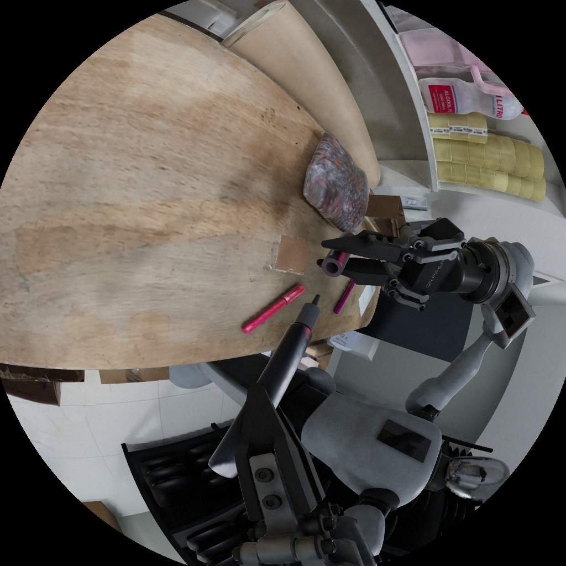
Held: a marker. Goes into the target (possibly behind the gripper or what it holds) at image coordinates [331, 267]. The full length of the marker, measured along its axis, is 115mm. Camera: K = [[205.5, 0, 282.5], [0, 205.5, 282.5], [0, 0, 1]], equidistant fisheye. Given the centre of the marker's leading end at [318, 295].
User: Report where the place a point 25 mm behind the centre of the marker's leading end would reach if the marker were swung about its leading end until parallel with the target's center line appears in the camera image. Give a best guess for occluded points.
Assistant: [301, 322]
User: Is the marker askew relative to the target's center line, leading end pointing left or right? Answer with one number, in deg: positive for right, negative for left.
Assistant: -4
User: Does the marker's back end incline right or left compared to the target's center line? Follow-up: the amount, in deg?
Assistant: 4° right
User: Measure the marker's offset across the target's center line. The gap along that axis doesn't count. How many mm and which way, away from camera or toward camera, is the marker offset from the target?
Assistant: 9.0 mm away from the camera.
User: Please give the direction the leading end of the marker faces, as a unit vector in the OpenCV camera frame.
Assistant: [0.44, -0.65, 0.62]
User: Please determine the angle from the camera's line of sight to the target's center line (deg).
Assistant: 38
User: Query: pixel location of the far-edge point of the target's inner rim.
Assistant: [329, 272]
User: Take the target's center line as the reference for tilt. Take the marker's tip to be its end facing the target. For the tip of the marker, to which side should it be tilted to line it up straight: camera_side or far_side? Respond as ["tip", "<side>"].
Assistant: ["tip", "far_side"]
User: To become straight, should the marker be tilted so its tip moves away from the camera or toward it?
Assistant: It should be tilted so its tip moves away from the camera.
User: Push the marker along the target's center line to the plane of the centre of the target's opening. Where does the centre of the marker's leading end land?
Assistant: [328, 277]
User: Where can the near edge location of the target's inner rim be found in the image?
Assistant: [334, 263]
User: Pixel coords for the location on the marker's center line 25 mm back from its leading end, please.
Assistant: [303, 325]
